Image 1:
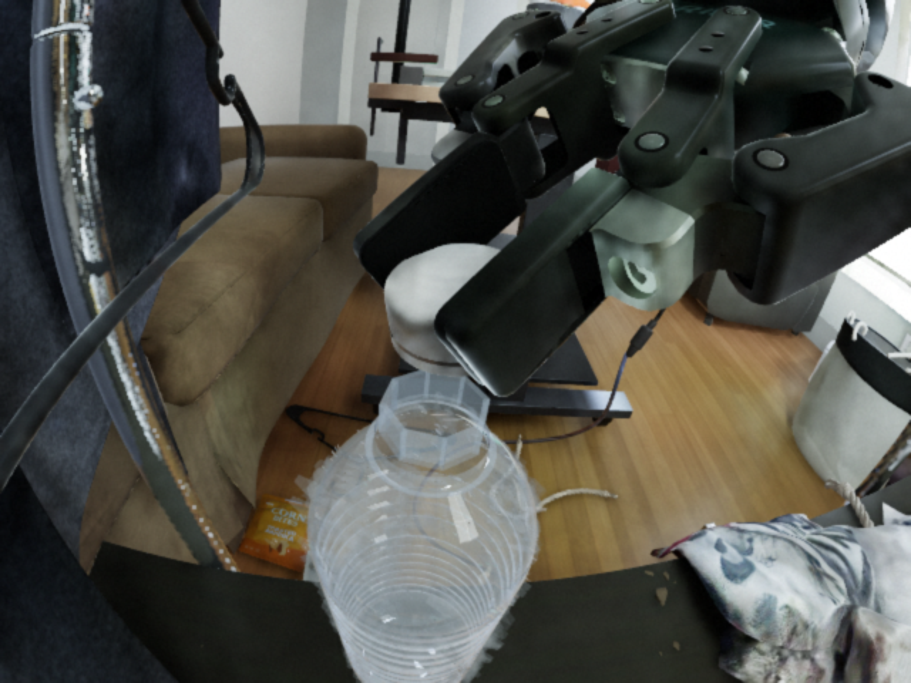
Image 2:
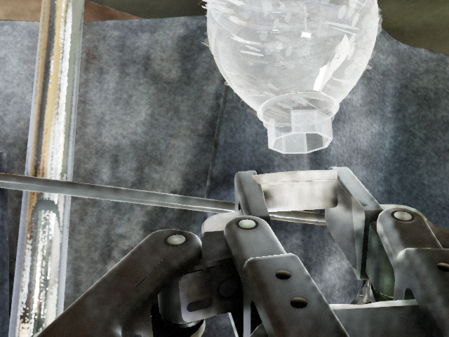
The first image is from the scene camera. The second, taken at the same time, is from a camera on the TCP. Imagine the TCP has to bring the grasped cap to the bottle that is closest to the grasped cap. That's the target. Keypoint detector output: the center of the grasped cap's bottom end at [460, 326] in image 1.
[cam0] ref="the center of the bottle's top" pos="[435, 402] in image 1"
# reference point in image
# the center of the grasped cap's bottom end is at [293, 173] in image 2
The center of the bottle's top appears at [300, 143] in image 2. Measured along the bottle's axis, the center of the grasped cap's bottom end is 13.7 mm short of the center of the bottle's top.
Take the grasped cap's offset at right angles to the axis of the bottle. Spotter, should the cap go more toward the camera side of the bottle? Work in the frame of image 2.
No

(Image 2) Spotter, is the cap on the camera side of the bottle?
Yes

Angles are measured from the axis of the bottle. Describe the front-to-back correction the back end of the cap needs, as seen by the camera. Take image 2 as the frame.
Leaning toward the camera

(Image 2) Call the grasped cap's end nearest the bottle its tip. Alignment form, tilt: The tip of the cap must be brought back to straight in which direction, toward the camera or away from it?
The tip must be brought back 14° away from the camera.
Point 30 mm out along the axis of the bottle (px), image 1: [451, 265]
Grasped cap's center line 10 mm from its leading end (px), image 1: [457, 285]
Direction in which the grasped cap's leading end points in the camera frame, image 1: [0.06, 0.74, 0.67]
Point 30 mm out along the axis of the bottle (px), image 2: [306, 226]
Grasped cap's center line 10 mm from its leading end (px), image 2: [295, 204]
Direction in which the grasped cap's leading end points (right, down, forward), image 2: [-0.06, -1.00, 0.08]
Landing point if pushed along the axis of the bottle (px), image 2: [290, 135]
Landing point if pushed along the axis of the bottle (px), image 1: [453, 379]
